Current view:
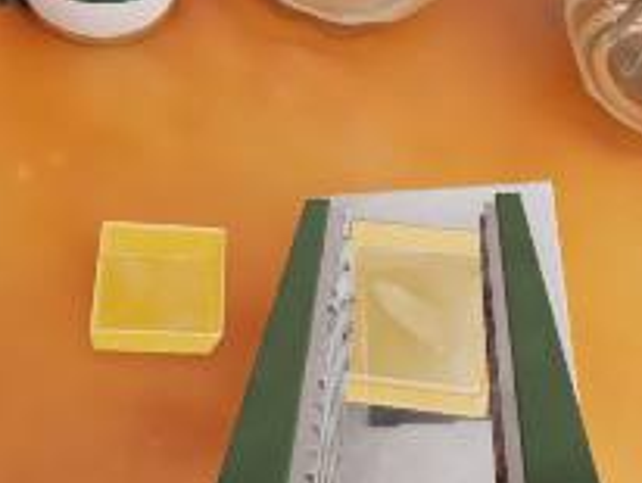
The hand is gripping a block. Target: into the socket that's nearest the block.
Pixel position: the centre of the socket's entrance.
(441, 334)

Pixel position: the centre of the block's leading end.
(417, 325)

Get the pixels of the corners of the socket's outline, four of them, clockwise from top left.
(360, 256), (512, 247), (529, 418), (364, 427)

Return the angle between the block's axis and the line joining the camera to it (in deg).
15.1

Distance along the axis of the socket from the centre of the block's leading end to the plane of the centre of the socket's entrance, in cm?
Can't tell exactly when looking along the axis: roughly 0 to 0.8 cm. A look from the side would help.

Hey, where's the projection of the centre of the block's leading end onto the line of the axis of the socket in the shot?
(440, 332)

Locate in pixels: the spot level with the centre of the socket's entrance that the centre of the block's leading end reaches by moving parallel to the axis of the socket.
(418, 327)

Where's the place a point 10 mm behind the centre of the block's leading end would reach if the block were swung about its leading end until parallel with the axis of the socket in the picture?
(415, 312)

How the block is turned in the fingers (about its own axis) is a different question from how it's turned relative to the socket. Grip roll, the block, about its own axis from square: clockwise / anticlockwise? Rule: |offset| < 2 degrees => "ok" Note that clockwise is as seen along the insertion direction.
clockwise

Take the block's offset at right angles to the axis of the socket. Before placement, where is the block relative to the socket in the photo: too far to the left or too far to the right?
It's too far to the left.

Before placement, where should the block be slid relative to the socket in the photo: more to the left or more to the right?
It should be slid more to the right.

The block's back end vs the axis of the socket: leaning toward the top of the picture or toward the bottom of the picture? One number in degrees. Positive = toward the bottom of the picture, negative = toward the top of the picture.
-1.1

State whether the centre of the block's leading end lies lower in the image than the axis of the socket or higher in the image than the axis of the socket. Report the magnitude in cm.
0.1 cm higher

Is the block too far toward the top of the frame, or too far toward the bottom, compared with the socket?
Too far toward the top

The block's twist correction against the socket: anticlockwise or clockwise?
The twist correction is anticlockwise.

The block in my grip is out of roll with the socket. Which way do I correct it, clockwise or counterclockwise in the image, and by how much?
Counterclockwise, by 9.9°.
